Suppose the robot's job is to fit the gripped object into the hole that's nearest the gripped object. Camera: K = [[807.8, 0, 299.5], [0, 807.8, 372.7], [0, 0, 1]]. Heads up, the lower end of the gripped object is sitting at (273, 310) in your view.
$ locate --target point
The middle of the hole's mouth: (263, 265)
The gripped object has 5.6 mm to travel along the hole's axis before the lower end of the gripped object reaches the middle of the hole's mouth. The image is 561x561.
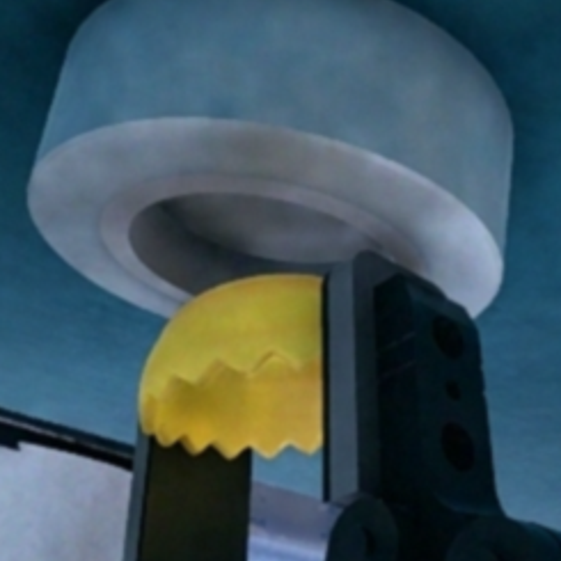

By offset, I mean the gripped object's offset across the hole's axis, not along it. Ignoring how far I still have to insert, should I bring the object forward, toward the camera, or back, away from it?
I should bring it forward.

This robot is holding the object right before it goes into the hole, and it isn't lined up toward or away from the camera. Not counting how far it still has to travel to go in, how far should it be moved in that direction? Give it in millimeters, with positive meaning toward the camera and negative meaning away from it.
+5.6 mm

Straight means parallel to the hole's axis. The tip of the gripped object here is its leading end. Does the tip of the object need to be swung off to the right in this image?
Yes.

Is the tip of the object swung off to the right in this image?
No.

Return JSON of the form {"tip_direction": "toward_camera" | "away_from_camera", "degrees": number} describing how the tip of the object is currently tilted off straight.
{"tip_direction": "away_from_camera", "degrees": 5}

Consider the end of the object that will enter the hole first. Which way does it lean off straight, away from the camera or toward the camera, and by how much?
Away from the camera, 5°

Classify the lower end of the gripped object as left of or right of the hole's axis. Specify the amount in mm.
3.0 mm right

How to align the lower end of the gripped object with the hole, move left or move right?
Left
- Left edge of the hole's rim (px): (128, 239)
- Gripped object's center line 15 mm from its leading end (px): (280, 389)
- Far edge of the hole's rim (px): (256, 314)
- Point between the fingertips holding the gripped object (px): (282, 365)
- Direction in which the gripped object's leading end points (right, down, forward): [-0.09, -0.92, 0.37]
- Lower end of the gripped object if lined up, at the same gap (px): (258, 294)
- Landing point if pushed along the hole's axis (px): (278, 281)
